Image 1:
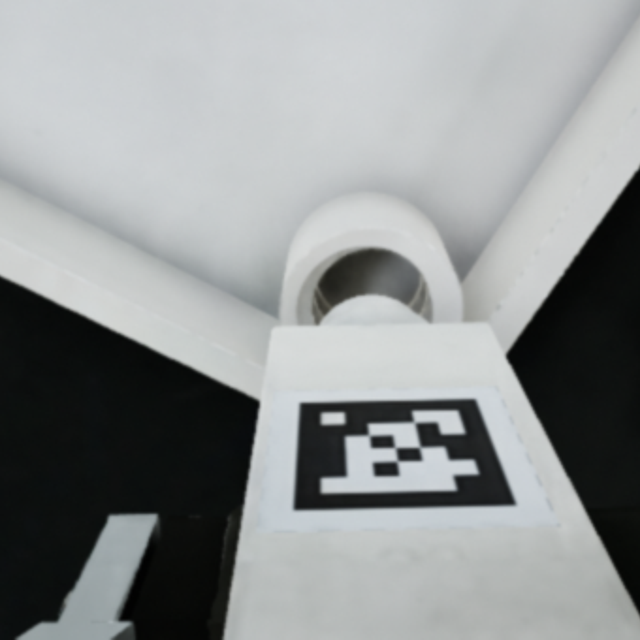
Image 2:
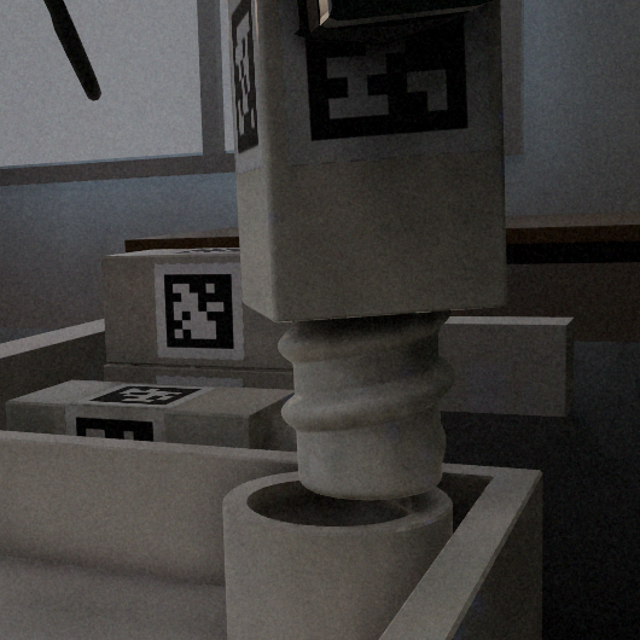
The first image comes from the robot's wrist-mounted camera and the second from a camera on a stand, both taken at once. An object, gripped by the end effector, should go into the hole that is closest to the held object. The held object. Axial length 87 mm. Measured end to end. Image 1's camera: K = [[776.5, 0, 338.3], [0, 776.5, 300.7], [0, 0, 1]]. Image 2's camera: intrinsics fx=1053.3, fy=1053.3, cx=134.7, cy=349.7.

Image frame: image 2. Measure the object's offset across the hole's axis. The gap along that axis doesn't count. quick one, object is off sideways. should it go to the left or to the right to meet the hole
to the left

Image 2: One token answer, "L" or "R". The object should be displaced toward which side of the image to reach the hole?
L

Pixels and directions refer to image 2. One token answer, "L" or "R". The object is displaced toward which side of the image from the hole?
R

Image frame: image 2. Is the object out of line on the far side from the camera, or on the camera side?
On the far side from the camera, 2 mm.
